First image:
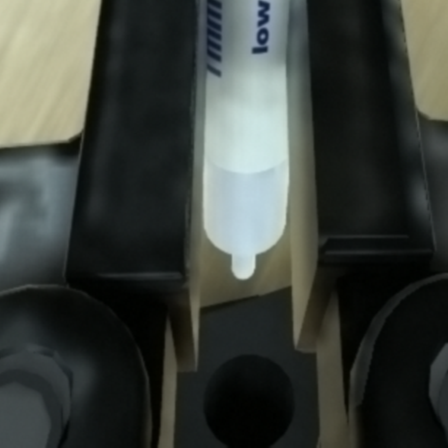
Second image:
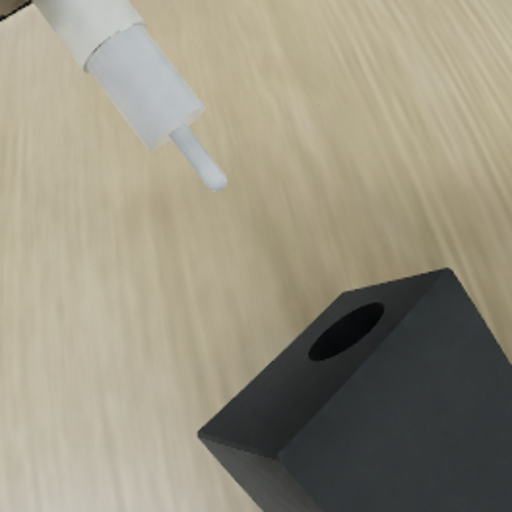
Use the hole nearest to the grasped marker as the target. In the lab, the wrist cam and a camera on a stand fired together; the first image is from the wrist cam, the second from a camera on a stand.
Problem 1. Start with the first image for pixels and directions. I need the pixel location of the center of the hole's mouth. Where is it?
(249, 400)

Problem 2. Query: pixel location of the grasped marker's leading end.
(243, 273)

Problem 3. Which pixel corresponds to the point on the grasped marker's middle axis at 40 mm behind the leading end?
(250, 27)

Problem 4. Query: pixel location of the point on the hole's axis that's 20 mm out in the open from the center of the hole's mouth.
(254, 319)

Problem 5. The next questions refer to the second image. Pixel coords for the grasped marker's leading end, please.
(223, 189)

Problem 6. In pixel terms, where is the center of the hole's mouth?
(345, 331)

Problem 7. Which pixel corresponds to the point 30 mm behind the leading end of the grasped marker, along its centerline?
(96, 22)

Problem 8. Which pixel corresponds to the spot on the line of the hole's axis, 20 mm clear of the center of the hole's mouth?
(260, 214)

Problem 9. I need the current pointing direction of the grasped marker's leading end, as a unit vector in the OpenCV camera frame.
[0.60, 0.79, 0.10]

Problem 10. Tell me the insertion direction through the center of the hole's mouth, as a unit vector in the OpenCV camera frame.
[0.59, 0.80, 0.12]

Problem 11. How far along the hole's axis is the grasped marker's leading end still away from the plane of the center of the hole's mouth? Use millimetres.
26 mm

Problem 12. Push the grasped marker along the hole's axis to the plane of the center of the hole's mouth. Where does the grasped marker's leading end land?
(331, 335)

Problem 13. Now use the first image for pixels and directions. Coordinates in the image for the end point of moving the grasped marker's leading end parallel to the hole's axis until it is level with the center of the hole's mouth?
(237, 381)

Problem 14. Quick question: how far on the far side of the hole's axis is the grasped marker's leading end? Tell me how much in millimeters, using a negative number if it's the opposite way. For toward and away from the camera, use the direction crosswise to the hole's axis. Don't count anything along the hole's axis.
3

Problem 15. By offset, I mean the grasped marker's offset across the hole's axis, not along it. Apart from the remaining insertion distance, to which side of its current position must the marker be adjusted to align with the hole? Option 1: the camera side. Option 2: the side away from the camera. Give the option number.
1

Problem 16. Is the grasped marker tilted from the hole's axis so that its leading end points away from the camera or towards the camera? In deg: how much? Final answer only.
Towards, 1 deg

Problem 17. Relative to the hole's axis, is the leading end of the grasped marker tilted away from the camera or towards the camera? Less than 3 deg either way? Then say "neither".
neither

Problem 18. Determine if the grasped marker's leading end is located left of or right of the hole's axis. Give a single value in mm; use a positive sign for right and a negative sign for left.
-2
